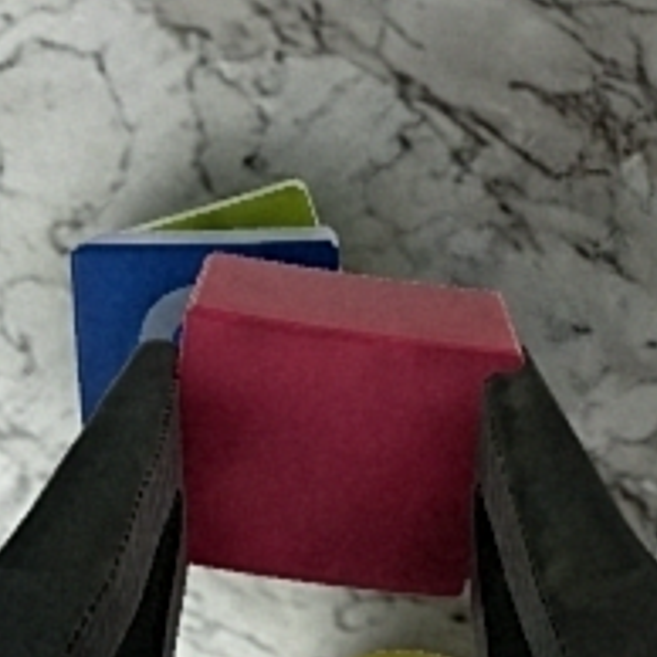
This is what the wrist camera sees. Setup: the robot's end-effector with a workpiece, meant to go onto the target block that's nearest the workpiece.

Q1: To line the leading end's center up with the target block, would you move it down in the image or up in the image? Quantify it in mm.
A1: up, 1.0 mm

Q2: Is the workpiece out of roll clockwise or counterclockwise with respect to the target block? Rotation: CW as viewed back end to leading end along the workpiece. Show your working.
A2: Across its leading end, its midline runs from (191, 371) to (476, 411)
Matched to the target block, that would run from (190, 396) to (479, 386)
So it's rolled about 12° clockwise
So: clockwise

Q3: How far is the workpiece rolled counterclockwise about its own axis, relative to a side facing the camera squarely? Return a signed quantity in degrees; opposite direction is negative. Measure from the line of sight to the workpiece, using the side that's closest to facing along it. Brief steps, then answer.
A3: Across its leading end, its midline runs from (191, 371) to (476, 411)
Square to the camera, that would run from (190, 386) to (479, 397)
So it's rolled about 7° clockwise
So: -7

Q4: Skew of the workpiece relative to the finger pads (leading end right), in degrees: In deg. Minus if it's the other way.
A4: 0

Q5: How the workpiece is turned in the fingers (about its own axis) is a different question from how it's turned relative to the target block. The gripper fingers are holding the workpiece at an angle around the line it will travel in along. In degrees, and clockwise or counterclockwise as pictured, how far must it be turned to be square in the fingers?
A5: 10 degrees, counterclockwise

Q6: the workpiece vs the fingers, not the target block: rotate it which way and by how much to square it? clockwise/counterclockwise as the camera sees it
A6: counterclockwise, 10°

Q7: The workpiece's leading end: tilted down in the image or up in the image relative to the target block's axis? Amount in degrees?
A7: up, 13°

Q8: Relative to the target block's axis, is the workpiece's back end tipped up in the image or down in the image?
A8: down

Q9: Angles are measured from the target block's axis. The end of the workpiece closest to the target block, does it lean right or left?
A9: It leans right.

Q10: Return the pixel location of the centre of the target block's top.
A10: (209, 372)

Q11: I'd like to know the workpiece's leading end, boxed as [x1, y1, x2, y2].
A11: [177, 247, 504, 519]

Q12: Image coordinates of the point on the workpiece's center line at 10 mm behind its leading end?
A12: (332, 442)

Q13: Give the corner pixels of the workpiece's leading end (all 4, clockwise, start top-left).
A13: (207, 247), (504, 289), (450, 519), (177, 481)

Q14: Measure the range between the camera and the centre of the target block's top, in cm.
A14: 12.0 cm

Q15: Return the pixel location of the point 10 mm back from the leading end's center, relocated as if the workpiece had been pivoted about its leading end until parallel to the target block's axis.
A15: (337, 421)

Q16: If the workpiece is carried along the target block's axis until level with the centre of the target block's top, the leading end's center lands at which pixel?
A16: (333, 383)
